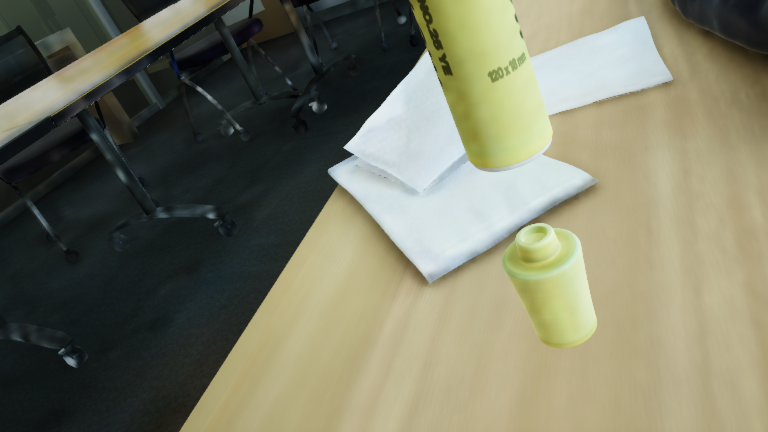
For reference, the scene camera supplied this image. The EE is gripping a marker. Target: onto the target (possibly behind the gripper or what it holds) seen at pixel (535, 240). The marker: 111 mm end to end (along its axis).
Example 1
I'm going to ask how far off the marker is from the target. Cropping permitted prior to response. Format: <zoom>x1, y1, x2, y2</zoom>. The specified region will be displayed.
<zoom>350, 0, 640, 290</zoom>
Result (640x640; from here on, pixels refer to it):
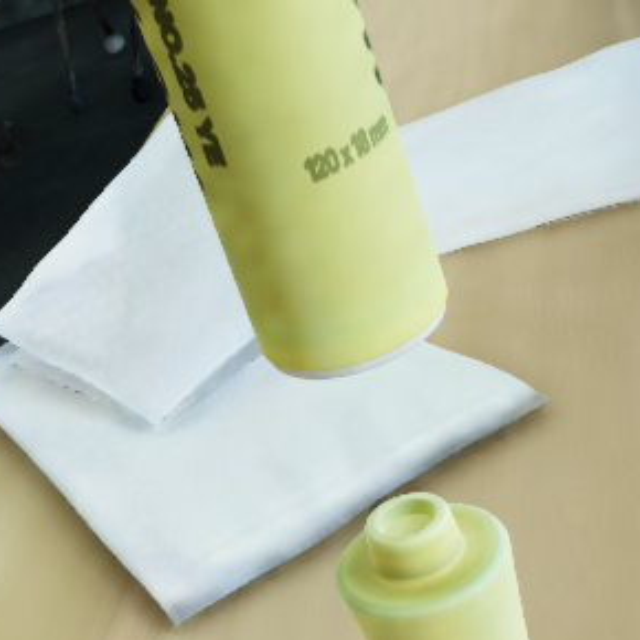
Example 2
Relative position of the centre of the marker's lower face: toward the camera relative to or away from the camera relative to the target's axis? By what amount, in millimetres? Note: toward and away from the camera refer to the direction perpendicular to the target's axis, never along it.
0.9 mm toward
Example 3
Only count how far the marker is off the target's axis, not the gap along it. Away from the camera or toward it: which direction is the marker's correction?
Away from the camera.
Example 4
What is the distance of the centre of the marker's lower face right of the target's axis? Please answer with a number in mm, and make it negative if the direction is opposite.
+1.5
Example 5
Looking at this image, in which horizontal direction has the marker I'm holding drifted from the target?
To the right.
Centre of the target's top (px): (410, 530)
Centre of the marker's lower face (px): (356, 329)
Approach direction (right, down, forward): [0.39, 0.80, 0.47]
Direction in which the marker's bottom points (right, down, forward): [0.39, 0.78, 0.49]
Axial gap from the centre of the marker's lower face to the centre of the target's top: 24.8 mm
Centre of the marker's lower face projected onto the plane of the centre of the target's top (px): (425, 530)
